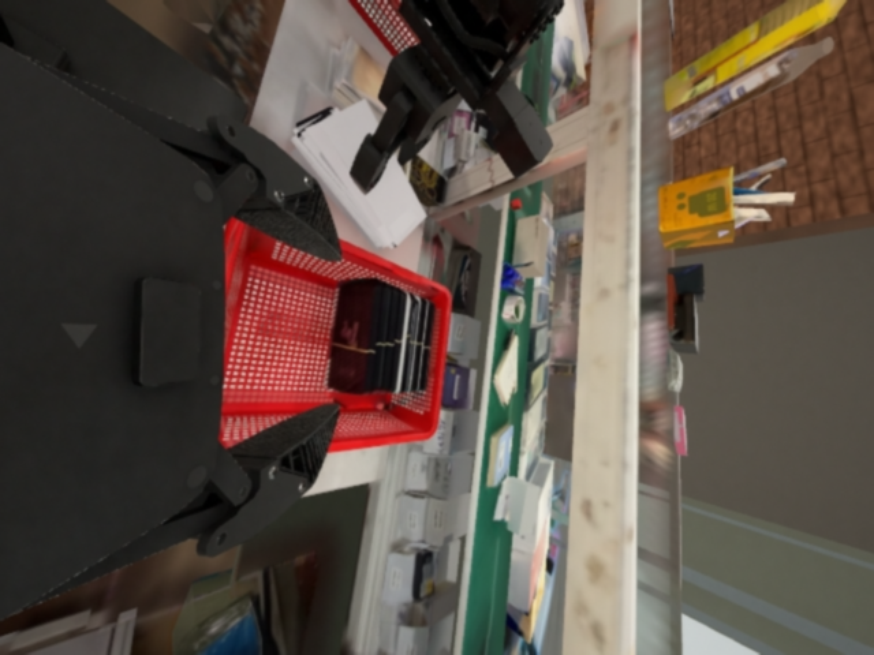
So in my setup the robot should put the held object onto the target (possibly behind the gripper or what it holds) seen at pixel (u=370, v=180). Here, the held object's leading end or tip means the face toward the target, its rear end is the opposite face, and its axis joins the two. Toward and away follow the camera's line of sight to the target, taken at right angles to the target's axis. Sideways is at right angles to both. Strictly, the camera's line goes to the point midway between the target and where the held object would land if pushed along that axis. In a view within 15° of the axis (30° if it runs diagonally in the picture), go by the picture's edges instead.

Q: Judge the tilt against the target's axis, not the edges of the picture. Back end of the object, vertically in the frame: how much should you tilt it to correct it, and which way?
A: 4°, up
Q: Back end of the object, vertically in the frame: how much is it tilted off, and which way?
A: 4°, down
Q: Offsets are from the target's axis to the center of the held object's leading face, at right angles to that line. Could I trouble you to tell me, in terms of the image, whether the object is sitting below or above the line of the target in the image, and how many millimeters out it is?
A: Below, 5.7 mm
